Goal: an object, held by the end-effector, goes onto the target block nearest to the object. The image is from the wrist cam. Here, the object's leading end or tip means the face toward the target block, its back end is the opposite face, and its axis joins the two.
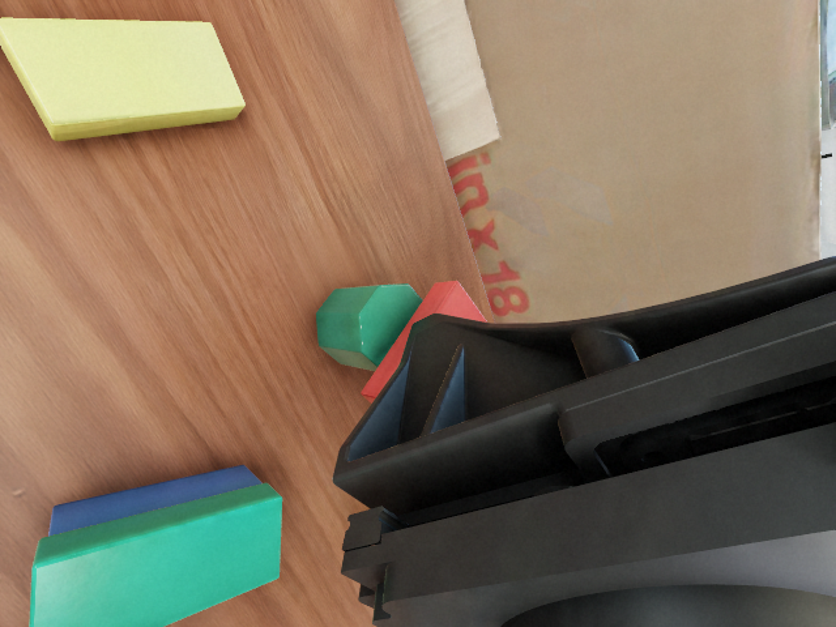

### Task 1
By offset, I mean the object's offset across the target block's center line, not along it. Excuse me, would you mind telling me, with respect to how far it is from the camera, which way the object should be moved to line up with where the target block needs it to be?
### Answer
Nearer the camera

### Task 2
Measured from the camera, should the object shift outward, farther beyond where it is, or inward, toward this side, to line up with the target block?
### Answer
Inward

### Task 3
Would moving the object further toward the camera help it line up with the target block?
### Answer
Yes

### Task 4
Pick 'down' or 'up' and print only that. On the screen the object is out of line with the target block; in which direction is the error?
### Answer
down
